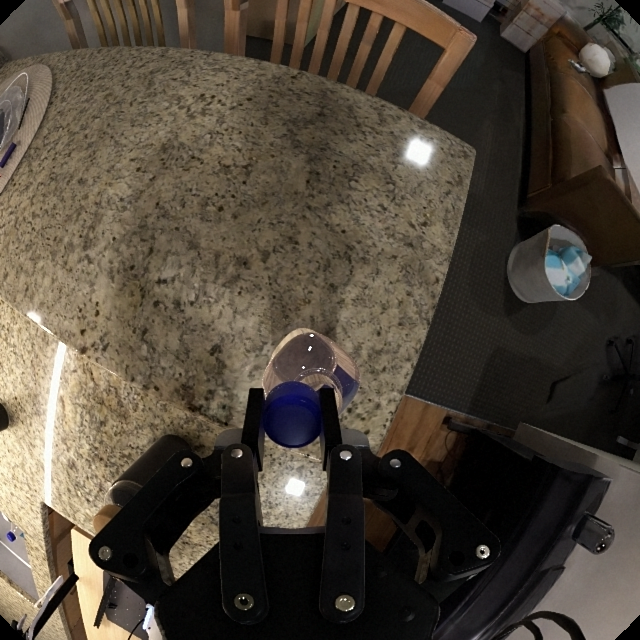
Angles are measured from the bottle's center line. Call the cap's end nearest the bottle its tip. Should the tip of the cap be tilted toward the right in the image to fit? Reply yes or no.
no

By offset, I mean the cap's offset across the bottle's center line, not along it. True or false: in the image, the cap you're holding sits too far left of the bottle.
True

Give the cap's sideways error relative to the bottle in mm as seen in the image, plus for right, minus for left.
-14.6 mm

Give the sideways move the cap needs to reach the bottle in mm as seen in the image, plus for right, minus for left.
+14.6 mm

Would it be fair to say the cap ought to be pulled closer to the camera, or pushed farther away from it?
pushed

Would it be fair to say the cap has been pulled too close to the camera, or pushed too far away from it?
pulled

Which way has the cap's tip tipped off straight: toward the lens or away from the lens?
Toward the lens, by 7°.

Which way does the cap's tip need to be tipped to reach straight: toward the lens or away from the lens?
Away from the lens, by 7°.

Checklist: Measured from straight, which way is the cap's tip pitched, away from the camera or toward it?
The tip is pitched 7° toward the camera.
